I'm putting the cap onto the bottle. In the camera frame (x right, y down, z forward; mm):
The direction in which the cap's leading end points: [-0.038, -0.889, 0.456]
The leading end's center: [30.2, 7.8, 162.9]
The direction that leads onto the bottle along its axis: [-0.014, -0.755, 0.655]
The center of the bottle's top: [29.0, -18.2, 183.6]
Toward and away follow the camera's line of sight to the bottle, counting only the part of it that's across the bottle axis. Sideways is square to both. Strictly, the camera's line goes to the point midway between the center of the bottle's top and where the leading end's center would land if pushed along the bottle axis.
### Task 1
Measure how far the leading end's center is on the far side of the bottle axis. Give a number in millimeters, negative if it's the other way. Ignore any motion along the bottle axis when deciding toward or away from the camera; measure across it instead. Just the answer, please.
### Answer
1.6
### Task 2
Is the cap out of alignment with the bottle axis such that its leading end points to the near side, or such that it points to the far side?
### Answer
near side
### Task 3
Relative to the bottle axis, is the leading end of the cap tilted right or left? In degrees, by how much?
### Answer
right, 2 degrees
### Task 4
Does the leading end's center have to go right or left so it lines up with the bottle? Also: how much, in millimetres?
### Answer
left, 0.4 mm
